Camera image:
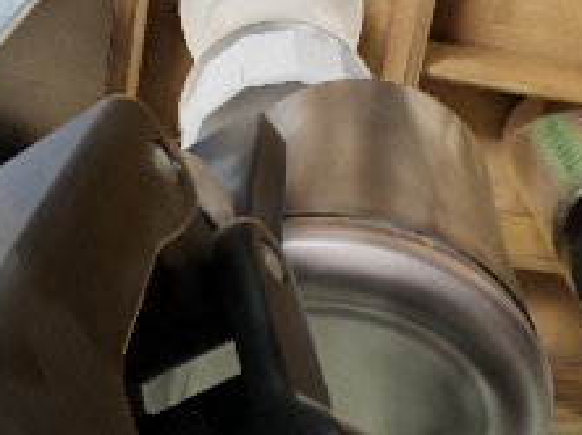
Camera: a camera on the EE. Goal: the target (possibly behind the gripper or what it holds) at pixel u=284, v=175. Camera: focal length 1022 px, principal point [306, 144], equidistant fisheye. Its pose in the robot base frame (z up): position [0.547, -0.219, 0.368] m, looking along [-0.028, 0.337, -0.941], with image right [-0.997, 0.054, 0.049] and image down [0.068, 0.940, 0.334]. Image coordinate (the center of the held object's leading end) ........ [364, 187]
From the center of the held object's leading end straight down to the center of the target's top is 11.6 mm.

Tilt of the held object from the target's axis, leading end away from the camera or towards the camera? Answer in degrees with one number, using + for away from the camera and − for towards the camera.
-11
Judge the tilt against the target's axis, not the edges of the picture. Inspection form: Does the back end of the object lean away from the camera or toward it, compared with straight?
The back end leans 11° away from the camera.
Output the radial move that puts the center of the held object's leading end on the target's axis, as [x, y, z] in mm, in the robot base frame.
[15.1, 1.1, 0.0]
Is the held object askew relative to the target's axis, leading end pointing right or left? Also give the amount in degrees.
right, 12°
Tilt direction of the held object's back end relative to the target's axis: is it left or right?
left
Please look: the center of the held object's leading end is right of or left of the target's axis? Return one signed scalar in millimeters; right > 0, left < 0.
15
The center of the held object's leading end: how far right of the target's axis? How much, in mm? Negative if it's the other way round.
15
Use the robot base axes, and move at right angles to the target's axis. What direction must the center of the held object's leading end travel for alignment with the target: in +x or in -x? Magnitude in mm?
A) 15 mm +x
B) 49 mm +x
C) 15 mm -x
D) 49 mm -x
A
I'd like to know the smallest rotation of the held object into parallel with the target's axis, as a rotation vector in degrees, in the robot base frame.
[12, -11, 0]
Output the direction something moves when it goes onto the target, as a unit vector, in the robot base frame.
[0.00, 0.00, -1.00]
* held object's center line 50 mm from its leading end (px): [338, 372]
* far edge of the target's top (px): [301, 268]
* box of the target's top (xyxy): [178, 73, 389, 269]
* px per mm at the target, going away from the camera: 4.6
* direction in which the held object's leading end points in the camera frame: [0.12, -0.53, 0.84]
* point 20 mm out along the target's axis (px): [287, 215]
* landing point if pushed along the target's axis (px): [358, 165]
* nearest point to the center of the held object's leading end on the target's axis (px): [285, 197]
